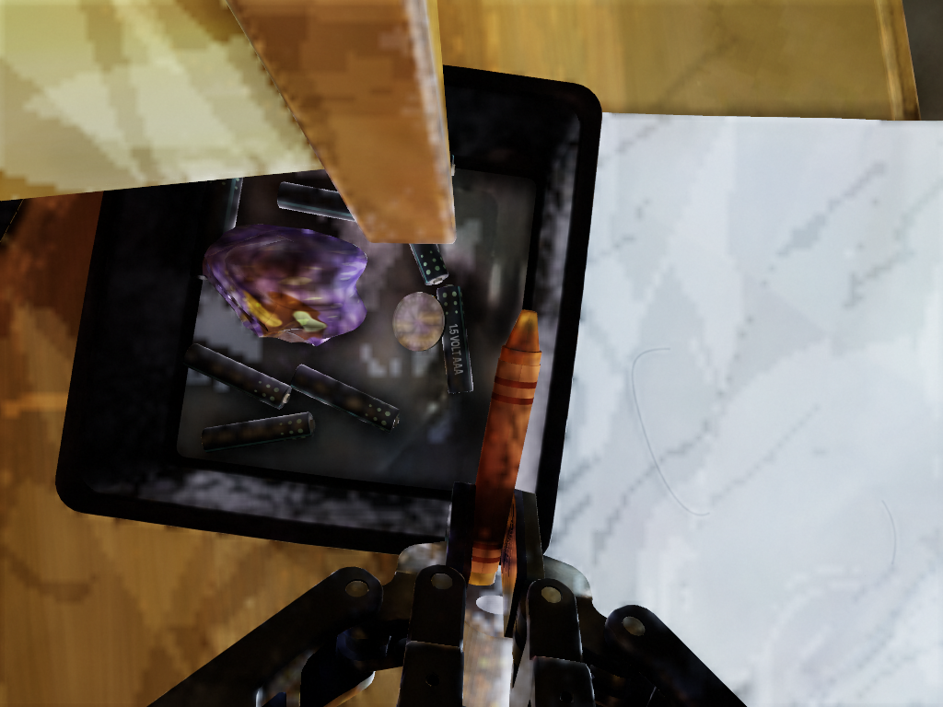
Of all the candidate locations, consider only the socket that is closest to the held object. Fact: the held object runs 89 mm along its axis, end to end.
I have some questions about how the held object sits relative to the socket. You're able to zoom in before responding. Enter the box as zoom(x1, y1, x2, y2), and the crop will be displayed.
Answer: zoom(340, 460, 570, 690)
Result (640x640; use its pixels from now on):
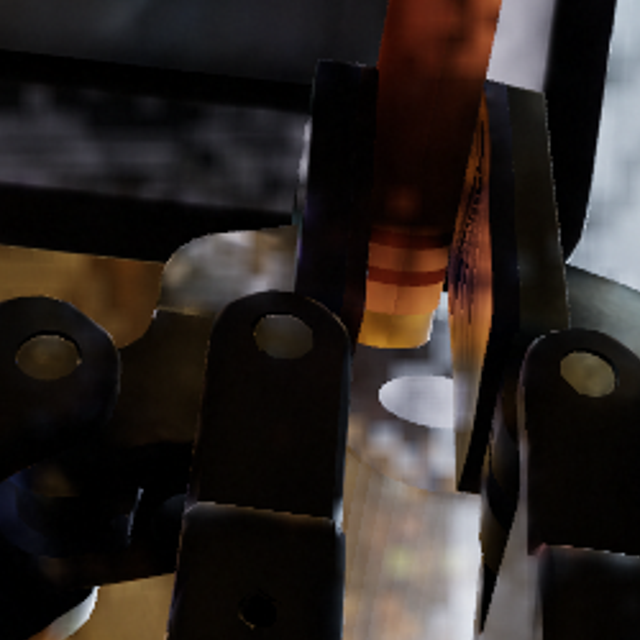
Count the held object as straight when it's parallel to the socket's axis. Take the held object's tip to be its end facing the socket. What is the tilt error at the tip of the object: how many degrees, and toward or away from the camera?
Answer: 6° toward the camera
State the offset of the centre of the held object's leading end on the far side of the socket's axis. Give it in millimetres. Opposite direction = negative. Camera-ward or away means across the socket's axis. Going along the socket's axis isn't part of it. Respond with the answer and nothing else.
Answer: -5
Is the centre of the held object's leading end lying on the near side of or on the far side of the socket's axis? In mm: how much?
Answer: near side, 5 mm
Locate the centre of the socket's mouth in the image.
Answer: (436, 401)
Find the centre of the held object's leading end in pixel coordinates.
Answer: (379, 334)
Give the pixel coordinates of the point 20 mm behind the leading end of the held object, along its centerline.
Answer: (409, 185)
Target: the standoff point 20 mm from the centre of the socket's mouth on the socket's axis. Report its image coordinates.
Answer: (463, 273)
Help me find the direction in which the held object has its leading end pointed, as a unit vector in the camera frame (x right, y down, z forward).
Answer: [-0.16, 0.92, 0.35]
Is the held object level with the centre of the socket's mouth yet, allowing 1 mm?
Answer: no
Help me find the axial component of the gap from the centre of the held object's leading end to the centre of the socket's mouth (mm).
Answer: 13 mm
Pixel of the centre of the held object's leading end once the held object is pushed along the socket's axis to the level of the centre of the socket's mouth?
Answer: (364, 417)
